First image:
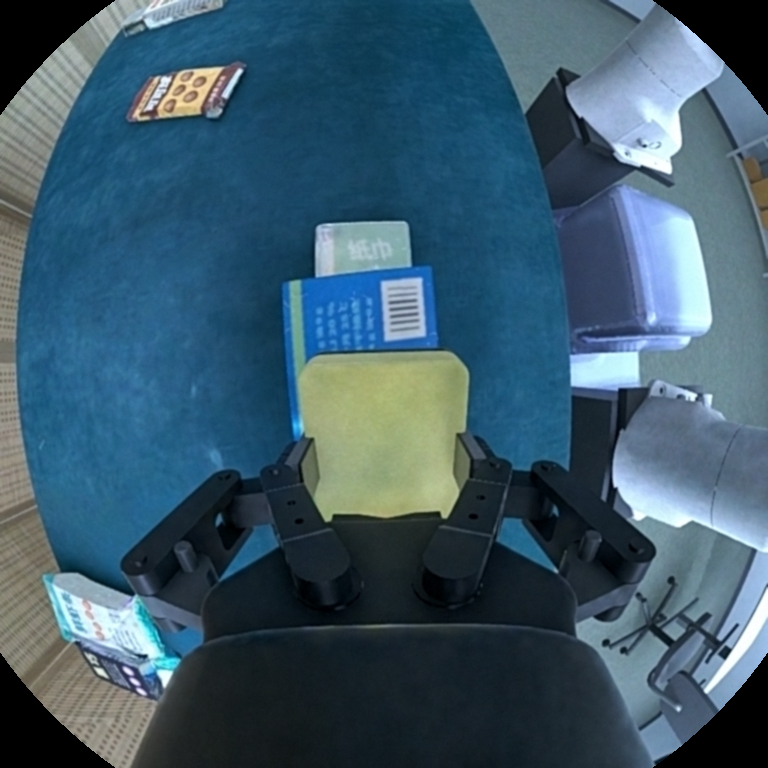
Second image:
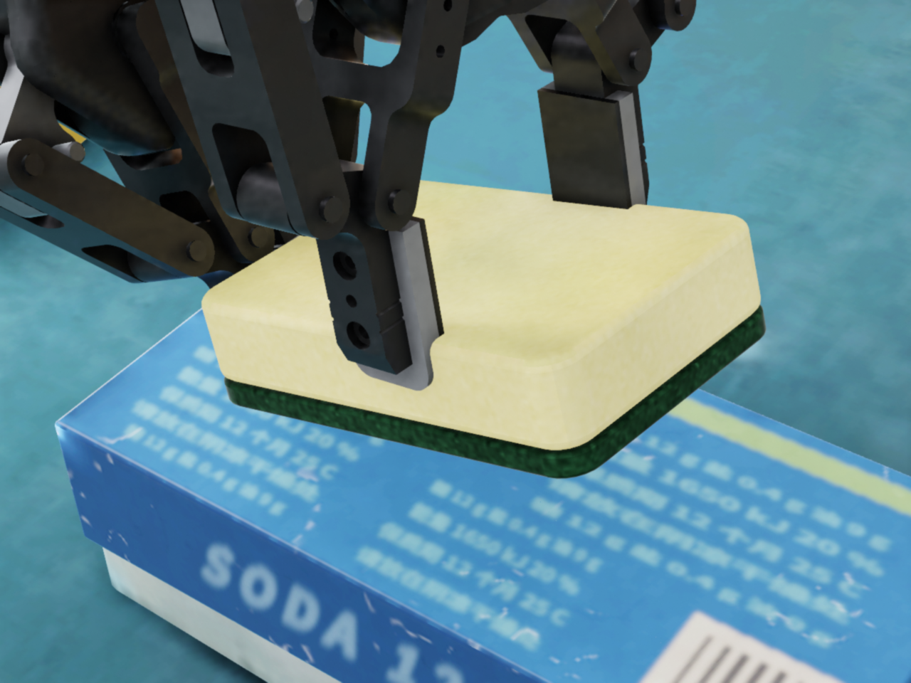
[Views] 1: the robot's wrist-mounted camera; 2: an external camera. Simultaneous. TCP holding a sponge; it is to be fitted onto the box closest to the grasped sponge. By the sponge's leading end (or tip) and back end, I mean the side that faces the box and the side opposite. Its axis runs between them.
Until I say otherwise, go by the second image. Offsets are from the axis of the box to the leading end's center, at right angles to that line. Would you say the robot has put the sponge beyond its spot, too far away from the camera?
No

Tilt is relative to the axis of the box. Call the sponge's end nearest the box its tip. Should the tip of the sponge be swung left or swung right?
It should be swung left.

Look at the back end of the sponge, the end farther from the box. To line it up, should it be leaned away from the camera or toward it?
Toward it

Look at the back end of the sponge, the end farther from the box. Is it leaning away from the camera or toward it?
Away

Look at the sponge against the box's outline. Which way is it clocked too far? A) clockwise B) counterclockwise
A

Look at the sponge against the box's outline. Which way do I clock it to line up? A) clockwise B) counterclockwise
B

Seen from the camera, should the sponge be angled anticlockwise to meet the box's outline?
Yes

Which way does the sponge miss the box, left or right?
left
